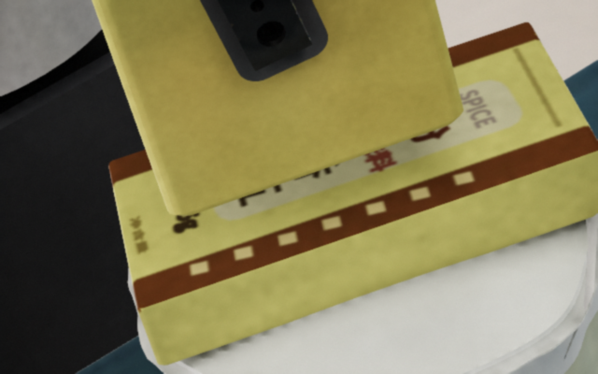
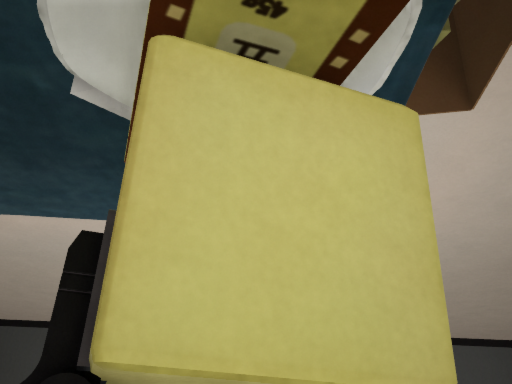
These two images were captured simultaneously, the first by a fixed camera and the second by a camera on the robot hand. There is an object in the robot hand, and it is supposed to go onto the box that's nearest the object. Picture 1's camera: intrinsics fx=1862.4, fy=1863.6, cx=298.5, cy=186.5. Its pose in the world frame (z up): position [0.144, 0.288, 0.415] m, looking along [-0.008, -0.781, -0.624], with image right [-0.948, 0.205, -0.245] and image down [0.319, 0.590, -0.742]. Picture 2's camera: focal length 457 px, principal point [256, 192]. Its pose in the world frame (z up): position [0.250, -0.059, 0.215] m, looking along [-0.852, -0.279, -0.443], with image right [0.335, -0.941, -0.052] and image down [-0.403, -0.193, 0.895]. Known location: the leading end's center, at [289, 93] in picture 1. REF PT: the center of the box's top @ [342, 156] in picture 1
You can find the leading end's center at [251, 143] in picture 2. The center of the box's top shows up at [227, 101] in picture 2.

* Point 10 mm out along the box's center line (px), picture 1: [333, 126]
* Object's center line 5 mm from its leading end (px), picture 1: [284, 77]
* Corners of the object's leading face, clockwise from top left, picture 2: [156, 27], [419, 103], [304, 207], [128, 172]
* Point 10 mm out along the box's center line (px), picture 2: [225, 126]
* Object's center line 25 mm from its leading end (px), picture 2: [246, 216]
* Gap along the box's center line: 0.0193 m
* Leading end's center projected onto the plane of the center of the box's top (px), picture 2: [254, 93]
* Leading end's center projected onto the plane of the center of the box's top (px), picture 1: [308, 150]
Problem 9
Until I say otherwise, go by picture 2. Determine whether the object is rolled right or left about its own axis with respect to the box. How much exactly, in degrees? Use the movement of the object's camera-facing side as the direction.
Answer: 1 deg left
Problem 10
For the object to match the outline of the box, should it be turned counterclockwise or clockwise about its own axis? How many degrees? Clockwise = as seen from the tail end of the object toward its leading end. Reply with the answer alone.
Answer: 1 deg clockwise
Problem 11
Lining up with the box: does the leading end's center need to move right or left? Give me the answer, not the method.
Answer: Left
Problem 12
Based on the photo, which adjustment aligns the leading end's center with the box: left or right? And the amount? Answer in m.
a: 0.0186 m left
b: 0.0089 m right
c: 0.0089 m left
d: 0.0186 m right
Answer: c
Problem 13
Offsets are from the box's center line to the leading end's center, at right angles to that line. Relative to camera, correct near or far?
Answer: Far
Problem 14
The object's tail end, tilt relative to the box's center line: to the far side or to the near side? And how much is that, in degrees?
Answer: 0 deg
